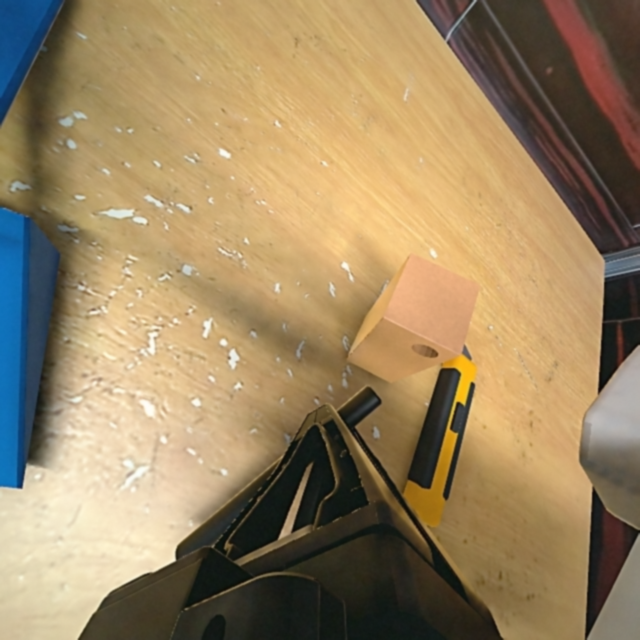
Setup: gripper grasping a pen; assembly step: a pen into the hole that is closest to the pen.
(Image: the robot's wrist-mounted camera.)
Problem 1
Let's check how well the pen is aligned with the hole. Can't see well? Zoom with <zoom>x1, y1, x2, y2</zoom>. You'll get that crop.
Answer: <zoom>330, 300, 500, 470</zoom>
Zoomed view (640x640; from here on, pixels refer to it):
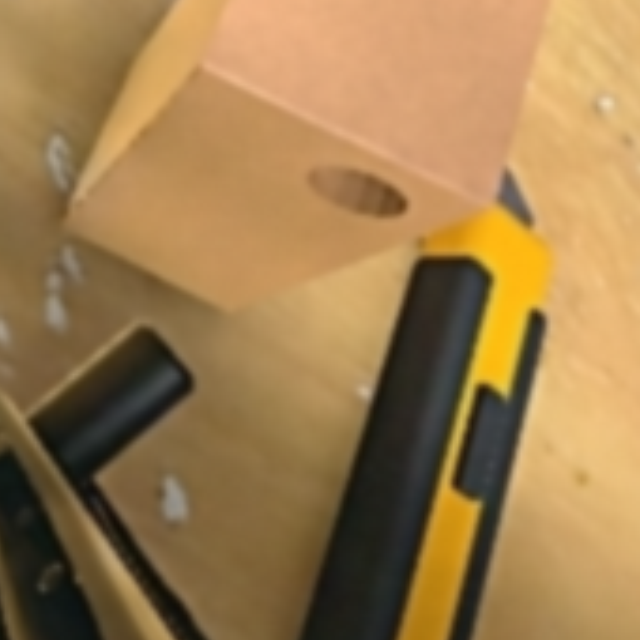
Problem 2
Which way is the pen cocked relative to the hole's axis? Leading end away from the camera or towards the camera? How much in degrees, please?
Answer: towards, 11°
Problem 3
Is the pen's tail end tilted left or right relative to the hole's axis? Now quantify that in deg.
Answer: left, 28°
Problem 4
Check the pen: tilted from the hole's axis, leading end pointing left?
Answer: no
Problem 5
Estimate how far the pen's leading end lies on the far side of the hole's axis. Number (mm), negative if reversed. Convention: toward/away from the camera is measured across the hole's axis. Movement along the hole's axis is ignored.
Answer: 3.2
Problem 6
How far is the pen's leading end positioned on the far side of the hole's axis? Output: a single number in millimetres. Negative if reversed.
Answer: 3.2
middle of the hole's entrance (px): [356, 192]
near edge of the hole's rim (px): [366, 172]
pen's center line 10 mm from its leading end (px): [112, 401]
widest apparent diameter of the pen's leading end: 89 px
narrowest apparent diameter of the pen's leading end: 1 px
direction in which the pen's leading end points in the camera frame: [0.77, -0.64, 0.03]
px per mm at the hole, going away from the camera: 3.3
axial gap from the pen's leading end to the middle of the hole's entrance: 28.5 mm
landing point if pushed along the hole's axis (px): [245, 162]
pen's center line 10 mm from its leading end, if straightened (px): [142, 424]
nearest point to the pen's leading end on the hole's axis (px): [287, 395]
